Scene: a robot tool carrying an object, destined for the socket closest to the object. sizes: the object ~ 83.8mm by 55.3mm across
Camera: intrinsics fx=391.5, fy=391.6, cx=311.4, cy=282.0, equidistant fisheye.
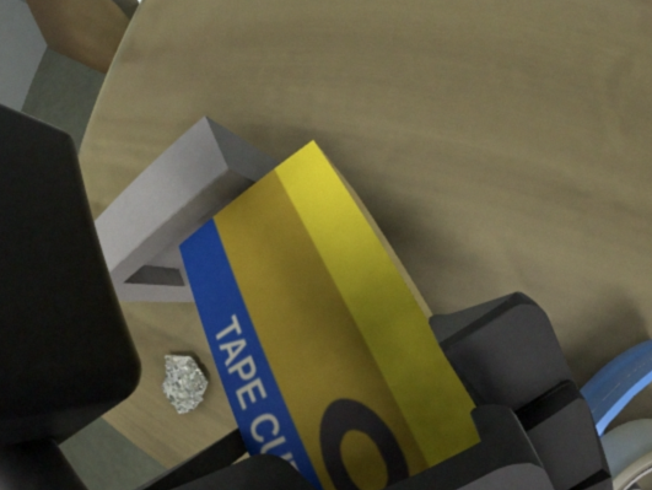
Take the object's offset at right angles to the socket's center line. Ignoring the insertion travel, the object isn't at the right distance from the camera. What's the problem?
It's too close to the camera.
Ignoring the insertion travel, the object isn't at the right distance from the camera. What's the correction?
Move it farther from the camera.
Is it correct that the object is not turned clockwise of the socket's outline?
No
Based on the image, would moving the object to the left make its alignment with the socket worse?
No
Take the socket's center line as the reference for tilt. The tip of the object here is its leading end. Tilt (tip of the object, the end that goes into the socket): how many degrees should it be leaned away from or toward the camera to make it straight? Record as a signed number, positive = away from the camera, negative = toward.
-13°
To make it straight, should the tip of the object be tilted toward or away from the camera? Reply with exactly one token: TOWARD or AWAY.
TOWARD
